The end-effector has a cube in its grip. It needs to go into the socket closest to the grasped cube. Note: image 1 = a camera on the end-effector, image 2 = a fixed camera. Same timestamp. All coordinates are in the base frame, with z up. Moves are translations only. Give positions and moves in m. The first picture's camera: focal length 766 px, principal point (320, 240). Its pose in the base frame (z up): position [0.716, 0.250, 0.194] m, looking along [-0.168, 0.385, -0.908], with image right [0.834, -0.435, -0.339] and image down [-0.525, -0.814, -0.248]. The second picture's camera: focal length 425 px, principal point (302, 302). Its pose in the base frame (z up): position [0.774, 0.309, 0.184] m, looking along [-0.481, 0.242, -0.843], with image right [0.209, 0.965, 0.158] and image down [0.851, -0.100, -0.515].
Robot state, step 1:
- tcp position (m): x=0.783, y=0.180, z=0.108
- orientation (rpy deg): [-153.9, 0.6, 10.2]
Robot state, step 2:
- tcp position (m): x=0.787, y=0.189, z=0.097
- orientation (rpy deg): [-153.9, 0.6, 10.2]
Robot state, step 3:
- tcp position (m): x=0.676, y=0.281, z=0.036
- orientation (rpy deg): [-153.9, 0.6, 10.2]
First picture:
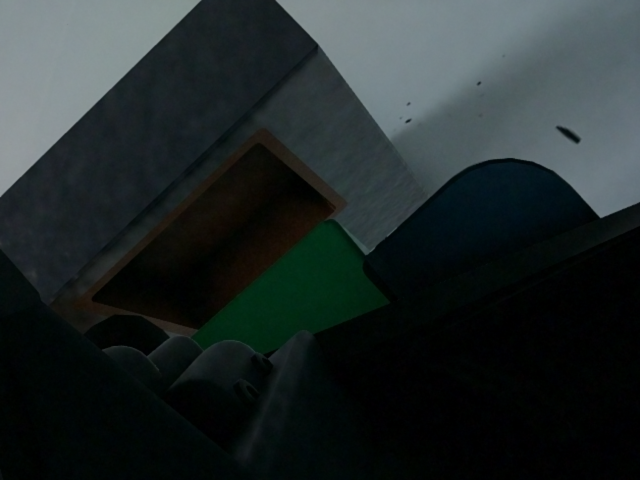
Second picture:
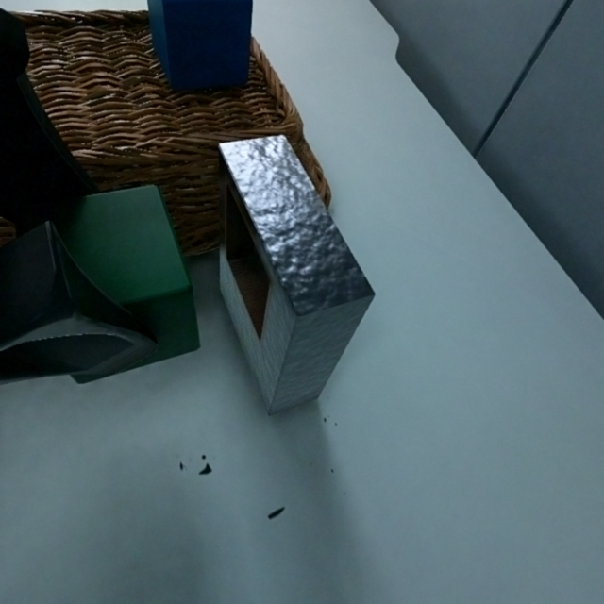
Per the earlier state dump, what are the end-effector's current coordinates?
x=0.676, y=0.281, z=0.036
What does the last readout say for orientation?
[-153.9, 0.6, 10.2]
